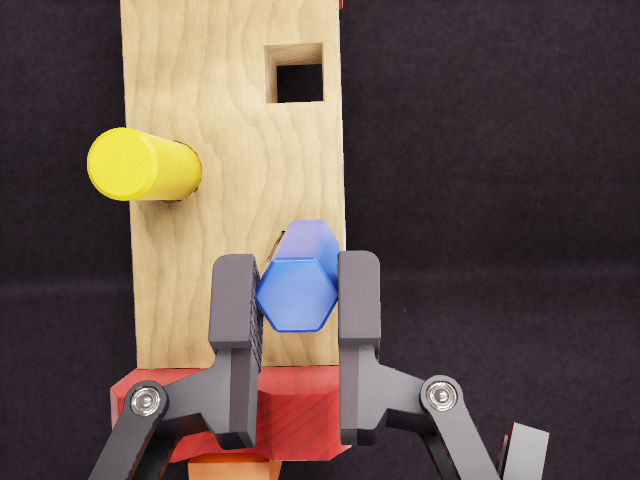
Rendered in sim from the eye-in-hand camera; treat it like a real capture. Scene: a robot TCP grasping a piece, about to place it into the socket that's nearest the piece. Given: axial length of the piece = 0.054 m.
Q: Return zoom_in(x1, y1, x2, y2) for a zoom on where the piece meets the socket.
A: zoom_in(220, 190, 360, 330)
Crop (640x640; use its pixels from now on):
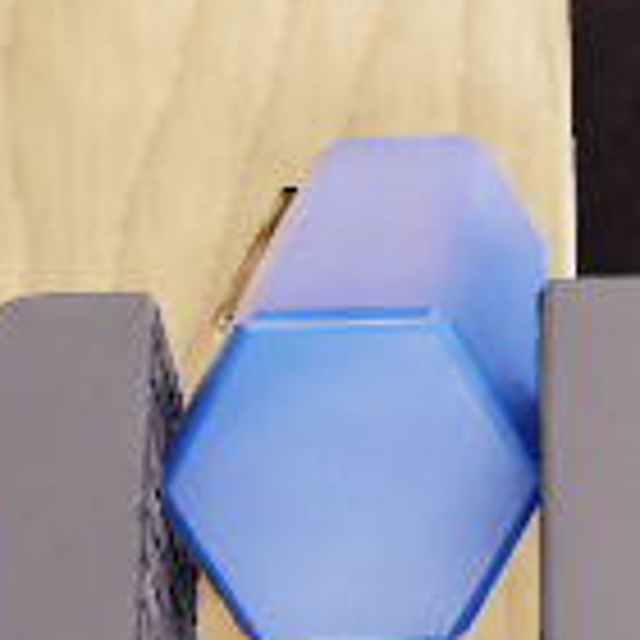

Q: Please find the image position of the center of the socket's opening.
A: (368, 321)

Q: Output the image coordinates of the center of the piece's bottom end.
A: (405, 261)

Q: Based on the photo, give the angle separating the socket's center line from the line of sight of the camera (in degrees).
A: 7°

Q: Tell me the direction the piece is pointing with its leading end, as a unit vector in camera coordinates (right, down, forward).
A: [0.03, -0.16, 0.99]

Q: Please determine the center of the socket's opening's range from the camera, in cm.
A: 19.2 cm

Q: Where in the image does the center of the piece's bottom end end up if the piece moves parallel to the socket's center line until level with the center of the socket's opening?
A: (408, 258)

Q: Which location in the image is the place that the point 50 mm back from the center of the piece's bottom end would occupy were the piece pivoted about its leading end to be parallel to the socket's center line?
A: (327, 339)

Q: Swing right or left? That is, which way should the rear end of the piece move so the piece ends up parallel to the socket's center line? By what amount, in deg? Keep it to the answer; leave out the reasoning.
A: left, 1°

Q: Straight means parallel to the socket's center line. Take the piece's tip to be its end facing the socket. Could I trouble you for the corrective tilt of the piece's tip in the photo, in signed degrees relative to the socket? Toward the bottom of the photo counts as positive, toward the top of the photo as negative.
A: +6°

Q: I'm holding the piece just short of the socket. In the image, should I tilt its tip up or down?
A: Down

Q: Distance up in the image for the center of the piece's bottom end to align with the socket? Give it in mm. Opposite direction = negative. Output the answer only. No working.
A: -3.7

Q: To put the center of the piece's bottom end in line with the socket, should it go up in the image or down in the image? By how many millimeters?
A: down, 3.7 mm
